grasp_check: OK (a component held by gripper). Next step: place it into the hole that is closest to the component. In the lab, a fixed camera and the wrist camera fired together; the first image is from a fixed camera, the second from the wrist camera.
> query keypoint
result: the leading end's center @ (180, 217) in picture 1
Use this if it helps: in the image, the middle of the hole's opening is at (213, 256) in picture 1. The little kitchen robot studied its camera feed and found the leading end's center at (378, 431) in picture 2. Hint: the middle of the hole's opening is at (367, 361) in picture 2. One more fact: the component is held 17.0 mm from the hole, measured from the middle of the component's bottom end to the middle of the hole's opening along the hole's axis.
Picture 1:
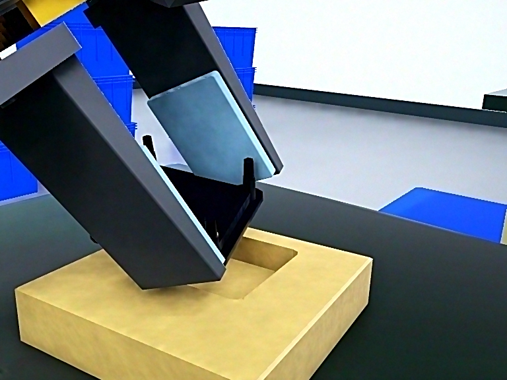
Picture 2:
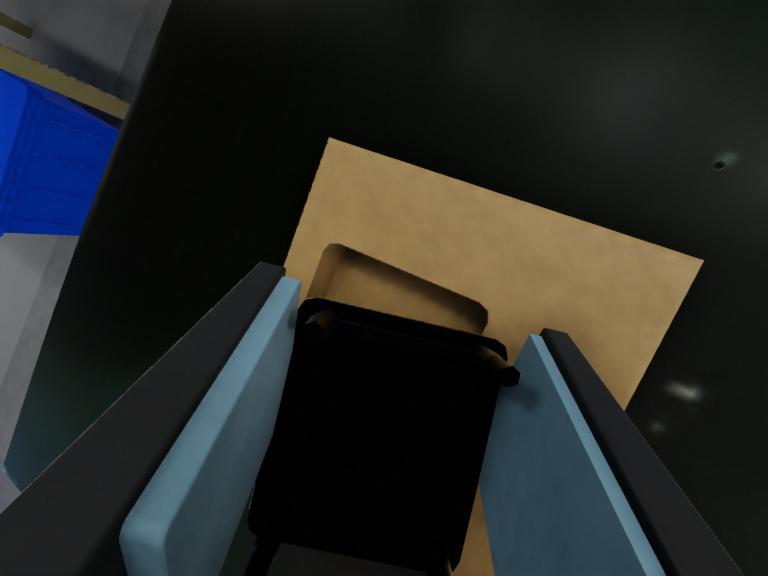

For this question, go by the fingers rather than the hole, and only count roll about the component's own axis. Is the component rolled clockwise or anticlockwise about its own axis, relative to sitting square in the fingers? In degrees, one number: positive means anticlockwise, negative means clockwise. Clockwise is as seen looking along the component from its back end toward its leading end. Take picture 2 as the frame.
-1
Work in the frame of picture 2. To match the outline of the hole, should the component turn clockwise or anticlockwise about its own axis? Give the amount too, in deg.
clockwise, 9°
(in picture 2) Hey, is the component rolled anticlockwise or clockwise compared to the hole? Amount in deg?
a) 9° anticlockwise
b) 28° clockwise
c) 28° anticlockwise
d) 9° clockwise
a
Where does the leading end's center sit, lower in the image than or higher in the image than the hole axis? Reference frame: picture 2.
lower
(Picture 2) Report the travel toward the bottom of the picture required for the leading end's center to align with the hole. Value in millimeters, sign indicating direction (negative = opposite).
-8.9
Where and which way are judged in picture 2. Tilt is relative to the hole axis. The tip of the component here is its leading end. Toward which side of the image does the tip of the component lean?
Left
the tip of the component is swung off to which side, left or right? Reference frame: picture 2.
left
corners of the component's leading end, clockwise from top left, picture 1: (151, 168), (267, 195), (217, 281), (85, 241)
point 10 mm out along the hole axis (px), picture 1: (213, 229)
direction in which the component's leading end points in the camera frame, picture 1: [0.01, 0.77, 0.63]
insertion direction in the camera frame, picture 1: [-0.03, 0.95, 0.30]
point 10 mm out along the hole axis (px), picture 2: (349, 371)
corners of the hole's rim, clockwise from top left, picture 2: (327, 237), (493, 308), (410, 494), (266, 403)
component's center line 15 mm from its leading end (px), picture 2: (381, 472)
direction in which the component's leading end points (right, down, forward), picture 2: [-0.04, 0.00, 1.00]
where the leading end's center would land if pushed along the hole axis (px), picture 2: (404, 403)
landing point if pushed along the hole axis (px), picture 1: (181, 265)
